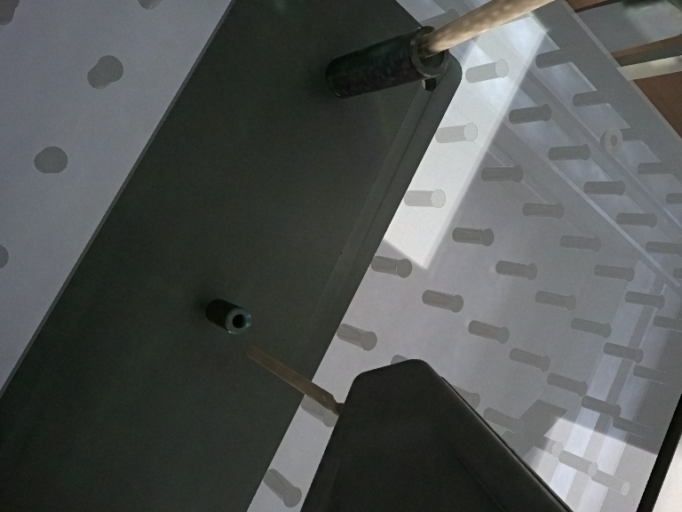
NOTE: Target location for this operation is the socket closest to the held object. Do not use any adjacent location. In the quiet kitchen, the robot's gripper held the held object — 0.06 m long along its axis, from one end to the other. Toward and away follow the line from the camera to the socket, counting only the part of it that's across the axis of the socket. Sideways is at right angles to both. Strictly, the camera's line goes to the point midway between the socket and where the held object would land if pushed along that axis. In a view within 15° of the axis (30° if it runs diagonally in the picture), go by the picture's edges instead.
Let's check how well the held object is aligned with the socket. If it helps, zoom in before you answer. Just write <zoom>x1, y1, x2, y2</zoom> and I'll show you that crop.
<zoom>110, 230, 340, 460</zoom>
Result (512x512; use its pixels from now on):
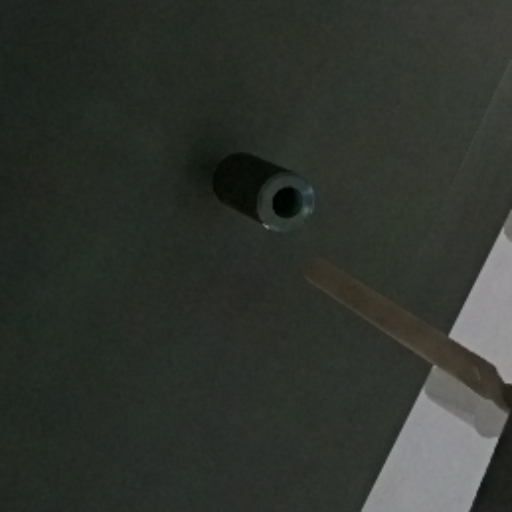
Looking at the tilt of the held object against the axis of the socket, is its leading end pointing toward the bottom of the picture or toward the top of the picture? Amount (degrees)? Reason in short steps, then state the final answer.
Leading end at [314, 268]
30 mm back along its center line: [478, 376]
If it were straight, that would be at [479, 360]
The difference has a component of 14.7 px toward the bottom of the picture
At about 14.5 px/mm, that's 14.7 / 14.5 = 1.0 mm
Its tail end leans asin(1.0 / 30) = 2° that way, so its leading end points toward the top of the picture
So: up, 2°
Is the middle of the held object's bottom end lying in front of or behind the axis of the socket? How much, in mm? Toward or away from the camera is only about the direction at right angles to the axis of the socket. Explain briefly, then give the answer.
Leading end at [314, 268], socket at [287, 202]
Gap along the axis ≈ 23.3 mm
Pushed straight in, it lands at [225, 220]
Its miss has a component of 46.3 px toward the viewer
Scale that way ≈ 8.91 px/mm
Offset = 46.3 / 8.91 = 5.2 mm
So: in front, 5.2 mm
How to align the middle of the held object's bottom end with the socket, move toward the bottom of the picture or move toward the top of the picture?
up
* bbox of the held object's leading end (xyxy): [302, 256, 326, 281]
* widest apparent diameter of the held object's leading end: 26 px
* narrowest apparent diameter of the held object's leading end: 23 px
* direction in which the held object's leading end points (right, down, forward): [-0.51, -0.12, 0.85]
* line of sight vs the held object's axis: 27°
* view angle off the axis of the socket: 24°
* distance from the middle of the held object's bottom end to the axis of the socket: 6.8 mm
